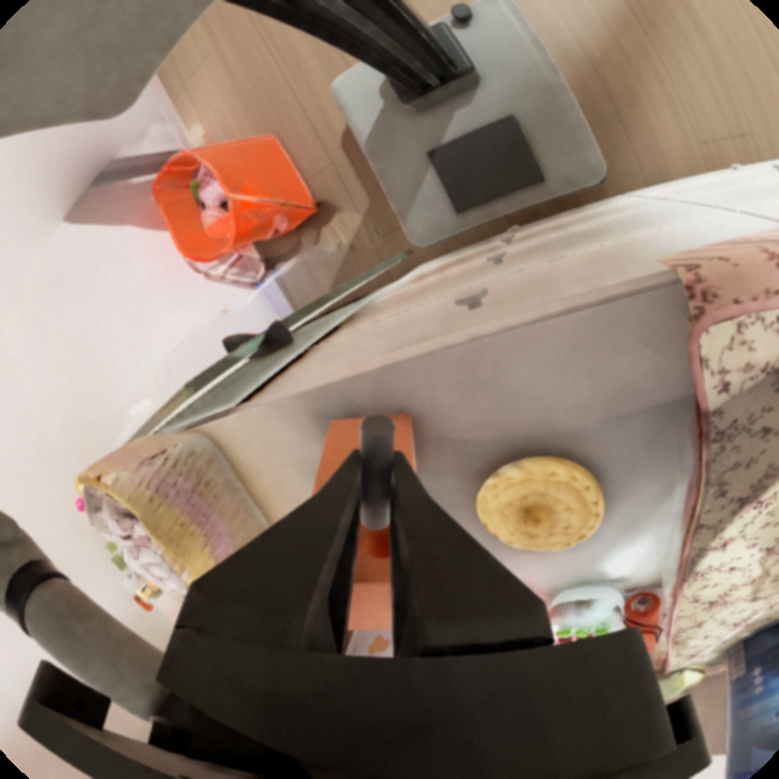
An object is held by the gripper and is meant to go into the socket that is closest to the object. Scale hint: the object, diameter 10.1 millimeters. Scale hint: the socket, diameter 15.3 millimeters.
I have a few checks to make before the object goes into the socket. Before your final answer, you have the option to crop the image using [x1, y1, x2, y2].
[330, 440, 470, 580]
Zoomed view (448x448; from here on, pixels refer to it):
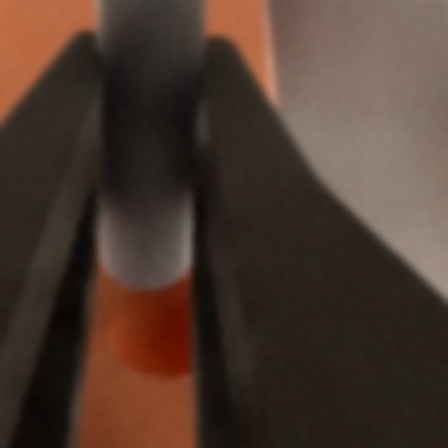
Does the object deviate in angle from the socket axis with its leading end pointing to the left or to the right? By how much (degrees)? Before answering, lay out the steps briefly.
Leading end at (145, 262)
30 mm back along its center line: (150, 71)
If it were straight, that would be at (101, 68)
The difference has a component of 46.7 px to the right
At about 10.4 px/mm, that's 46.7 / 10.4 = 4.5 mm
Its back end leans asin(4.5 / 30) = 9° that way, so its leading end points to the left
=> left, 9°
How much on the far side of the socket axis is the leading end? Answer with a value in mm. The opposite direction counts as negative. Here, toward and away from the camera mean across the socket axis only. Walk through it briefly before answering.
Leading end at (145, 262), socket at (172, 326)
Gap along the axis ≈ 13.2 mm
Pushed straight in, it lands at (161, 329)
Its miss has a component of 0.5 px nearer to the camera
Scale that way ≈ 6.42 px/mm
Offset = 0.5 / 6.42 = 0.1 mm
=> -0.1
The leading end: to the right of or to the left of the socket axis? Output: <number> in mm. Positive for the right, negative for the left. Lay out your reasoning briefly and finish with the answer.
Leading end at (145, 262), socket at (172, 326)
Gap along the axis ≈ 13.2 mm
Pushed straight in, it lands at (161, 329)
Its miss has a component of 11.9 px to the left
Scale that way ≈ 8.28 px/mm
Offset = 11.9 / 8.28 = 1.4 mm
=> -1.4
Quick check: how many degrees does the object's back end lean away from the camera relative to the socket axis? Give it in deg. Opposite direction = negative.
-3
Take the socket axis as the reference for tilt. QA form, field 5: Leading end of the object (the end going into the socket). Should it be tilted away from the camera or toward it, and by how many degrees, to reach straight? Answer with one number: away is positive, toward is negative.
-3°
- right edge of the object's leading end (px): (189, 257)
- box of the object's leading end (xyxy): [100, 229, 190, 297]
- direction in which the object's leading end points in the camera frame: [-0.04, 0.86, 0.52]
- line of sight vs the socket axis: 37°
